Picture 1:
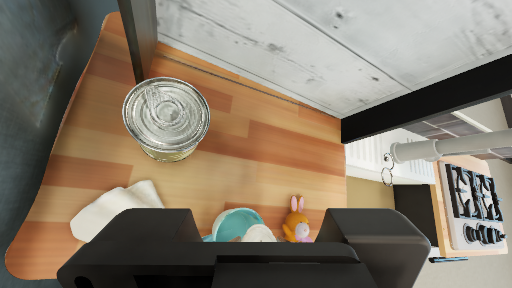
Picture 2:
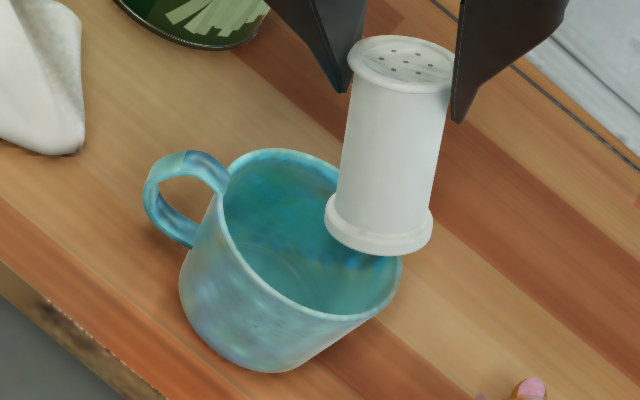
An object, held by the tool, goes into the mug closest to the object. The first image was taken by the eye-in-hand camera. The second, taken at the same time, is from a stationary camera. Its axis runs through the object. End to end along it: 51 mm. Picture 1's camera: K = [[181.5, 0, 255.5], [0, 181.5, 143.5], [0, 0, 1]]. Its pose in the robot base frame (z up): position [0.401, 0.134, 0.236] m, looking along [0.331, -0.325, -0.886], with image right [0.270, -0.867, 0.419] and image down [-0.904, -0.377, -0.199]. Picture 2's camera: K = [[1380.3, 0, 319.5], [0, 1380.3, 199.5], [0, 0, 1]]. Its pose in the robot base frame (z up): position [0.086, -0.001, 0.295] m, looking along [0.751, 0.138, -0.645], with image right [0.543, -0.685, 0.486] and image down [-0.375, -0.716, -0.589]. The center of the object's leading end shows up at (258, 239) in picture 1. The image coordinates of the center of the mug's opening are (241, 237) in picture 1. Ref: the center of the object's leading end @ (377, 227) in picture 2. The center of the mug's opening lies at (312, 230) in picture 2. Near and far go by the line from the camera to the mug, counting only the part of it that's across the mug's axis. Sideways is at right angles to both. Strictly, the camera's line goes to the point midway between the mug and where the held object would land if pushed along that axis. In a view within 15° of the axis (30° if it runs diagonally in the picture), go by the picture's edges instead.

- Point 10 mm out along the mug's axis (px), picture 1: (245, 239)
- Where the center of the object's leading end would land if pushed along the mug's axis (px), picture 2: (350, 257)
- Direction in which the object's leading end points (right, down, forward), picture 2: [-0.12, 0.84, 0.52]
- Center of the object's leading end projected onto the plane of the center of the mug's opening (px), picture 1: (253, 236)
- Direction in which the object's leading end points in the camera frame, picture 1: [0.02, 0.34, 0.94]
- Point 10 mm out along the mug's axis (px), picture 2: (330, 209)

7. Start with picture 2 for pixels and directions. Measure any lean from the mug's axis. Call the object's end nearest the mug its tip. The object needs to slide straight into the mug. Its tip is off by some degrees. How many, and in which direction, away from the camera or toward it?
4 degrees, toward the camera.

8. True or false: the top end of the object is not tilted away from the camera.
False
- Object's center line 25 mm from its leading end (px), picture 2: (391, 148)
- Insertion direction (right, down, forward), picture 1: [-0.42, 0.20, 0.89]

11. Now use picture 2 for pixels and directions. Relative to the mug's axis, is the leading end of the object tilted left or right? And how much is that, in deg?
26 degrees right

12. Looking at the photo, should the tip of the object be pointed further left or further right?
It should be pointed further left.

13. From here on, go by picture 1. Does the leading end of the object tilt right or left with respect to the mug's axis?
Right
